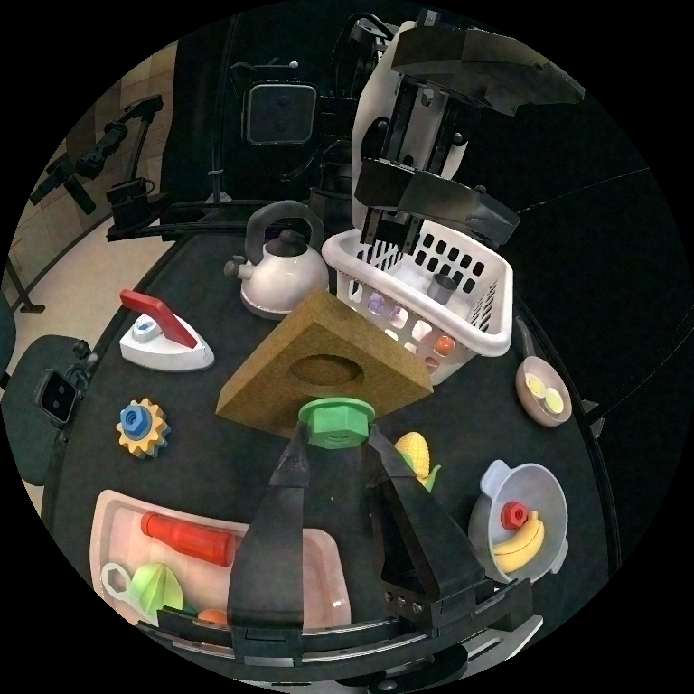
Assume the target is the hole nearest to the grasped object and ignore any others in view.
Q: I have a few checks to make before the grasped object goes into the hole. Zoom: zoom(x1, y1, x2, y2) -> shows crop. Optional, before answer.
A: zoom(240, 310, 400, 470)
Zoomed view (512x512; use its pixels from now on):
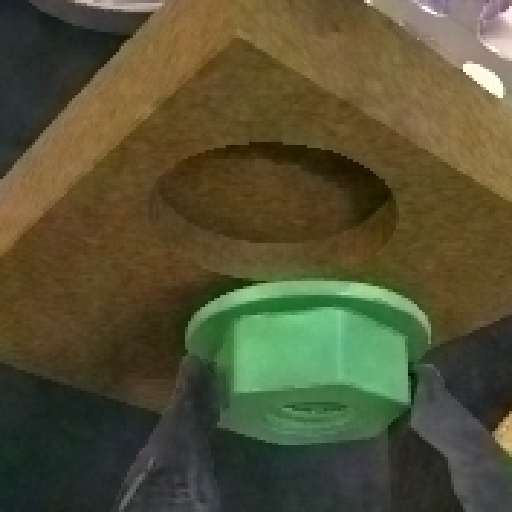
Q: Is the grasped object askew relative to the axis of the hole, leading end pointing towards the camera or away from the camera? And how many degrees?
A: Away, 1°
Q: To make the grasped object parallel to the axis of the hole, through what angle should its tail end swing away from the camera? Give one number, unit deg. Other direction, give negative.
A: 1
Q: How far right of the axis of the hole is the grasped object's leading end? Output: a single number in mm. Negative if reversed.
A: 5.4
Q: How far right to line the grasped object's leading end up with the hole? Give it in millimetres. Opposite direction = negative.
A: -5.4
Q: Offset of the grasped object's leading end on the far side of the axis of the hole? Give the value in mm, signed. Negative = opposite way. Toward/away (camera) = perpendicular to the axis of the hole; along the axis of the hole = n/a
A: 0.6
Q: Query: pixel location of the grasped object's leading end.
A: (308, 336)
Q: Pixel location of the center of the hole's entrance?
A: (272, 220)
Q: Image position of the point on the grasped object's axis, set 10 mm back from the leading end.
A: (310, 401)
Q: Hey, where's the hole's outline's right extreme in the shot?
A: (397, 222)
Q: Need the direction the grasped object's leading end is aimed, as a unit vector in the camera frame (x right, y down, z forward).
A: [-0.05, -0.75, 0.66]
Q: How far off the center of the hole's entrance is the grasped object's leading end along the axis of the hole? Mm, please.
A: 19.1 mm
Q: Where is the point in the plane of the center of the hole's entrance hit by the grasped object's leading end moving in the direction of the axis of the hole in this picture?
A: (307, 223)
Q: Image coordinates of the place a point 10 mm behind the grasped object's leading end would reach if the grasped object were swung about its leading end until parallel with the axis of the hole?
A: (308, 402)
